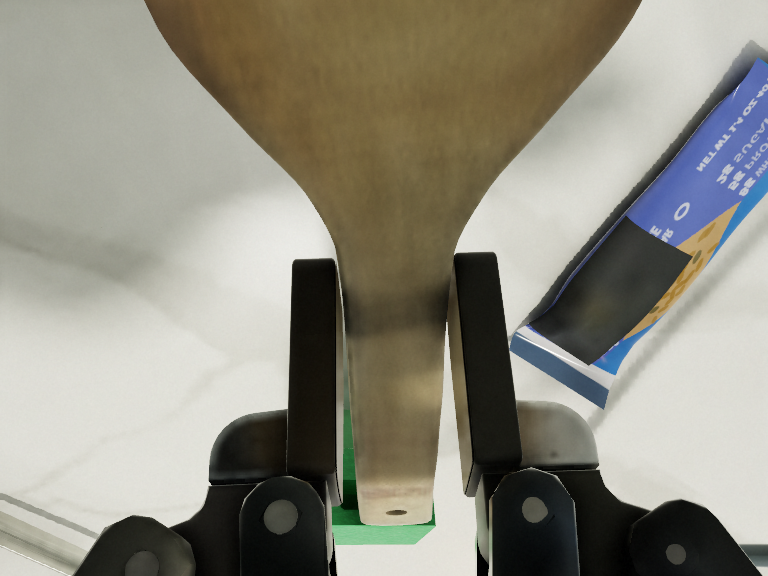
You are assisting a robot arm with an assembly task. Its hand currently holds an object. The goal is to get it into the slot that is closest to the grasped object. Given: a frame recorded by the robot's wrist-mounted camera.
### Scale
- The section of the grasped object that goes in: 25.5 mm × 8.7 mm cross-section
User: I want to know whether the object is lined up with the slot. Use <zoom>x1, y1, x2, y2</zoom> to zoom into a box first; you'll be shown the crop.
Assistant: <zoom>280, 266, 590, 576</zoom>
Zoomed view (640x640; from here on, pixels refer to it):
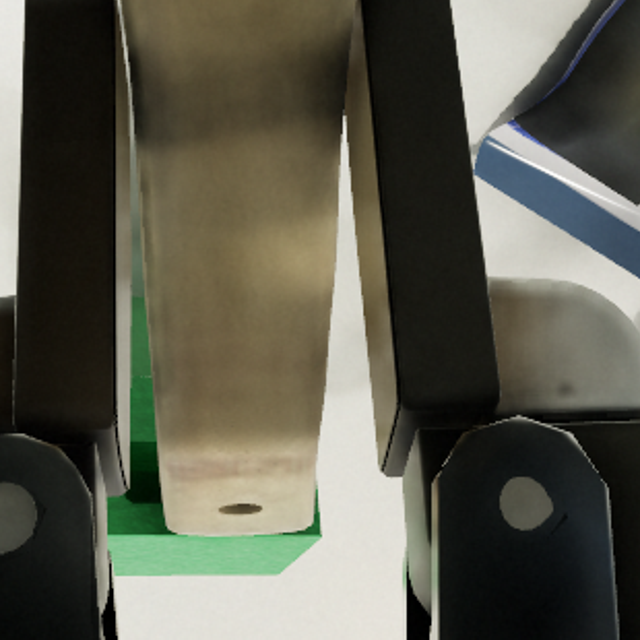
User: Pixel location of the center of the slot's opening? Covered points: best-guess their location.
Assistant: [199, 472]
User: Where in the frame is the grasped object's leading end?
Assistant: [241, 512]
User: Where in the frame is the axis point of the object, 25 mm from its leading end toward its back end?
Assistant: [241, 472]
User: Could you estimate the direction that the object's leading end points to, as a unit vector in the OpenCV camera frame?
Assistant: [0.02, 0.51, 0.86]
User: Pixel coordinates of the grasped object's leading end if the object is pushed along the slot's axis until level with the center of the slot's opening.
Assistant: [239, 514]
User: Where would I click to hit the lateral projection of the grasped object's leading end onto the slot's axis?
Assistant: [201, 470]
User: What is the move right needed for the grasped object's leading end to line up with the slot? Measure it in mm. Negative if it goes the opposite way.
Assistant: -7.3
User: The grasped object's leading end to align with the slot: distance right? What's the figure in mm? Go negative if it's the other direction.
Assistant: -7.3
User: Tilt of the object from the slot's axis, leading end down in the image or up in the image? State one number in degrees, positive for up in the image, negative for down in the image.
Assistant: 1
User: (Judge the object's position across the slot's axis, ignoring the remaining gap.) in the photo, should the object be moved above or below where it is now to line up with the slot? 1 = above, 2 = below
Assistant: 1
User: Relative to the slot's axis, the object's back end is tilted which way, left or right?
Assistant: left
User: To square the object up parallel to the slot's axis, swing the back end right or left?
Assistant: right
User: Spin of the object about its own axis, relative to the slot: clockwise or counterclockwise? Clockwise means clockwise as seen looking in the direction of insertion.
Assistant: clockwise
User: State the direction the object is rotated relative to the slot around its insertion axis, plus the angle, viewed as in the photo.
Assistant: clockwise, 2°
